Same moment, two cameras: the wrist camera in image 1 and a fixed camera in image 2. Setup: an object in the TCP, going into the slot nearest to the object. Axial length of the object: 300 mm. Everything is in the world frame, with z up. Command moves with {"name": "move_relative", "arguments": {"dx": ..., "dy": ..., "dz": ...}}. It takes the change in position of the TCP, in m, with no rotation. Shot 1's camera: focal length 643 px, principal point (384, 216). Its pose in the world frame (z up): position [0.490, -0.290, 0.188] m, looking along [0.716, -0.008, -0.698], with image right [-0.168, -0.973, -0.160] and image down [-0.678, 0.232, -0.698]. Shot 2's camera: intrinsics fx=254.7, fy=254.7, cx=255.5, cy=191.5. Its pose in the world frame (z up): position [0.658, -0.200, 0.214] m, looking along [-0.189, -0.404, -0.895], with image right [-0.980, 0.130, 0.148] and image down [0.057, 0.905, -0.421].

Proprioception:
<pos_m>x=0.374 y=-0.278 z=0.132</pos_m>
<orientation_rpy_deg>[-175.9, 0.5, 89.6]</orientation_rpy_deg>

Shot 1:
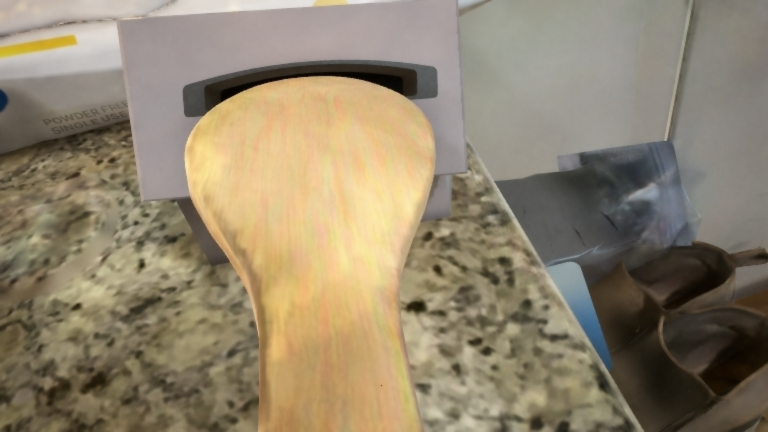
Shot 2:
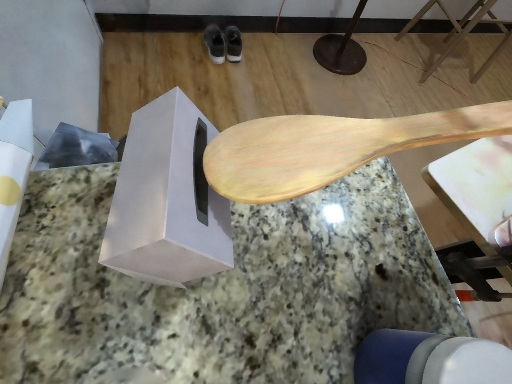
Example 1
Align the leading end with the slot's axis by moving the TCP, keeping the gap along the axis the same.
{"name": "move_relative", "arguments": {"dx": 0.000, "dy": -0.002, "dz": -0.001}}
